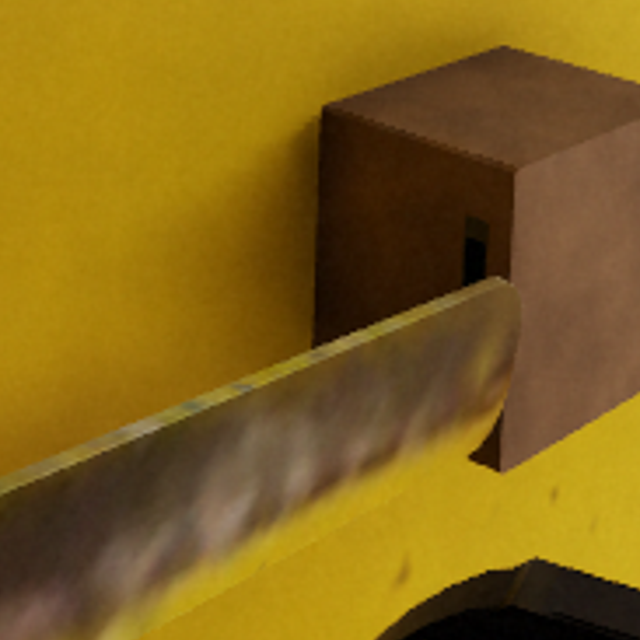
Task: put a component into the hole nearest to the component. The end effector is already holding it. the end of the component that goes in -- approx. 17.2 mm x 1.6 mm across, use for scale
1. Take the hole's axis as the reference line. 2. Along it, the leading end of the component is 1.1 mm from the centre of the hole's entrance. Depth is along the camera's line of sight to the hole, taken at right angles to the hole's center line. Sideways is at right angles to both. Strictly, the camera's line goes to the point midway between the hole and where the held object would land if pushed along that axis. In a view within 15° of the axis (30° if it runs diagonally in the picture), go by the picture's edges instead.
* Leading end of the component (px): (509, 351)
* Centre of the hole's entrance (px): (471, 325)
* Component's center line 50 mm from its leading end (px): (191, 501)
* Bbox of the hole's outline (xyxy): [457, 236, 485, 414]
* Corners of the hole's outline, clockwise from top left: (465, 236), (485, 243), (476, 414), (457, 406)
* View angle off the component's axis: 32 deg
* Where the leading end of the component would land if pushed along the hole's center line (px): (516, 348)
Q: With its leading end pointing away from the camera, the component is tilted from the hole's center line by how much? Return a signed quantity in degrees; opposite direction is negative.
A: 12
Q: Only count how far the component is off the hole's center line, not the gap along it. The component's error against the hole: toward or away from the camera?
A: Toward
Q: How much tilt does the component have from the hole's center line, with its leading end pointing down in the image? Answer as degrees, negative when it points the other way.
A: 1
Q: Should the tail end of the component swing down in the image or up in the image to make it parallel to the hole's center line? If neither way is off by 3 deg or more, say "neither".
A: neither
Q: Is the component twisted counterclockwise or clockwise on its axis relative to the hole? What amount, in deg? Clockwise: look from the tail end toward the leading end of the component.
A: Clockwise, 4 deg
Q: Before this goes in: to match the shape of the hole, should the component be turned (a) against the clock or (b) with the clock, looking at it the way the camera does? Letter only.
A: a
